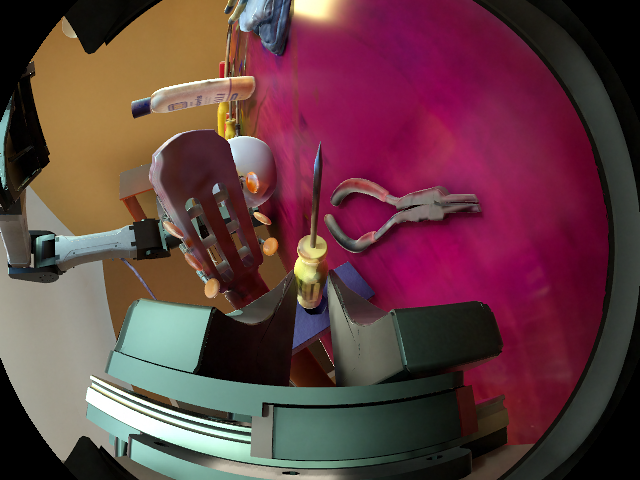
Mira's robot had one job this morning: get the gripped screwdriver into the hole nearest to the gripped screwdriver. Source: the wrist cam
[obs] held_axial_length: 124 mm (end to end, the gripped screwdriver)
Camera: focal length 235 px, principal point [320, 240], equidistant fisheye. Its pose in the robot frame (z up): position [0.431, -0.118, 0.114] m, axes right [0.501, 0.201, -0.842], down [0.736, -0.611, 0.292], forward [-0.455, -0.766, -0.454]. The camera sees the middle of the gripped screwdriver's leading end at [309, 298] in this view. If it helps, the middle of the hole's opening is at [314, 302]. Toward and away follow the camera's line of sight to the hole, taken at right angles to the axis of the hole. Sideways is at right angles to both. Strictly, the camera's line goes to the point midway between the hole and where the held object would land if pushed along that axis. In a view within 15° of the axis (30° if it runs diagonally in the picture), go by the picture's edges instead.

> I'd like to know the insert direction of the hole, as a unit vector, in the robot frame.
[0.00, -1.00, 0.00]

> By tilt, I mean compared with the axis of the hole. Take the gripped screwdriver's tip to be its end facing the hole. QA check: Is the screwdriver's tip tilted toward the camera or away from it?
The tip is tilted 4° away from the camera.

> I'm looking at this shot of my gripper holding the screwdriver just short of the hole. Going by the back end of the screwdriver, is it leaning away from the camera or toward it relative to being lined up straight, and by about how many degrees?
Toward the camera, 4°

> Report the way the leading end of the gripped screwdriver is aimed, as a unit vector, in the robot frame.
[0.06, -0.99, -0.13]

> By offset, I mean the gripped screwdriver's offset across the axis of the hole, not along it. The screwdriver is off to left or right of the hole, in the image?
Left

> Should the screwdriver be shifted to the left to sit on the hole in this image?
No

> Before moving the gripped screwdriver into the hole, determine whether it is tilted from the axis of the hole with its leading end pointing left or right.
Right

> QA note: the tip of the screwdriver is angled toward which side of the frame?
Right

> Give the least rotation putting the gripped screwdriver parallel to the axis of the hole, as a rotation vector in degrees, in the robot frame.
[-7, 0, -3]

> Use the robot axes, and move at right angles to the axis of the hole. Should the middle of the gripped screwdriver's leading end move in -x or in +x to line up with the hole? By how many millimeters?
+x, 2.5 mm
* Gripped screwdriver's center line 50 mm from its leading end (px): [311, 263]
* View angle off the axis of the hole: 25°
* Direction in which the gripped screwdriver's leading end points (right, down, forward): [-0.06, 0.61, 0.79]
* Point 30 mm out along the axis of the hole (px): [322, 285]
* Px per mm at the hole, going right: 1.3
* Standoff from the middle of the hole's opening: 6.7 mm
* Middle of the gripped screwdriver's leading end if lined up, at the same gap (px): [315, 299]
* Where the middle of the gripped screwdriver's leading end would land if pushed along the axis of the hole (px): [308, 302]
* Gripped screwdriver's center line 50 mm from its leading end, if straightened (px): [324, 262]
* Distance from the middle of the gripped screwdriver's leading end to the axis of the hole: 4.8 mm
